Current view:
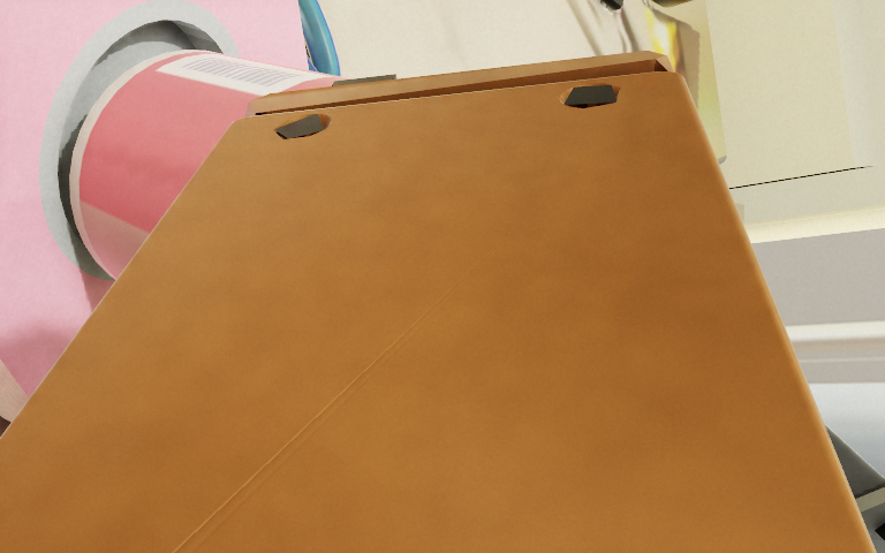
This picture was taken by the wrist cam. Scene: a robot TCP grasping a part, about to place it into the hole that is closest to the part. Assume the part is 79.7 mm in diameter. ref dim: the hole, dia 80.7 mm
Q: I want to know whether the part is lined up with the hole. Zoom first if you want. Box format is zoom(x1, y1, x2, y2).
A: zoom(0, 0, 430, 430)
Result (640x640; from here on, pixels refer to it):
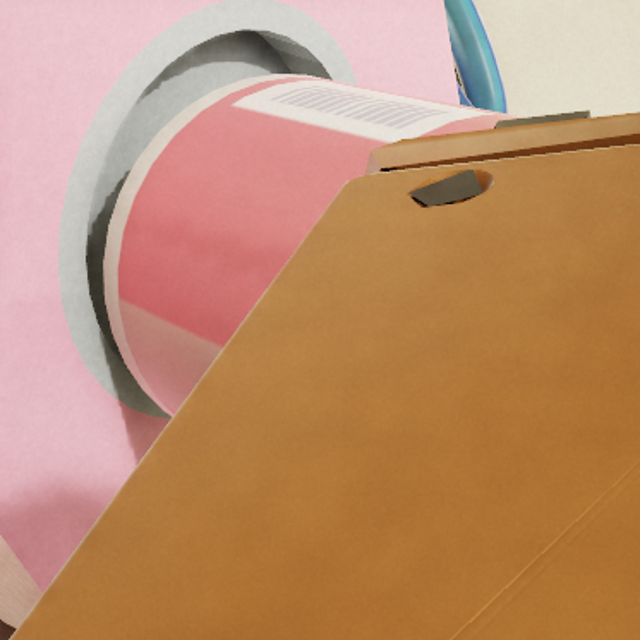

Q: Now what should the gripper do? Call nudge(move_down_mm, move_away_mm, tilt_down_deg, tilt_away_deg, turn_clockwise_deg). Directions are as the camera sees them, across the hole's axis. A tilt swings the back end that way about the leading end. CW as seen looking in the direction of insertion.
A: nudge(-5.8, 0.1, 0, 20, 0)
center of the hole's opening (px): x=236, y=217
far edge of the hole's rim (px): x=337, y=257
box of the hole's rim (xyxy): [85, 29, 353, 390]
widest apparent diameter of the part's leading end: 374 px
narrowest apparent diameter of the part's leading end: 327 px
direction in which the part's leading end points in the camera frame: [-0.74, -0.28, 0.62]
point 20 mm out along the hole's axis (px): x=309, y=244
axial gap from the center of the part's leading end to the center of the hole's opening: 17.1 mm
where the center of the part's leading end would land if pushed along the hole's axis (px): x=227, y=242
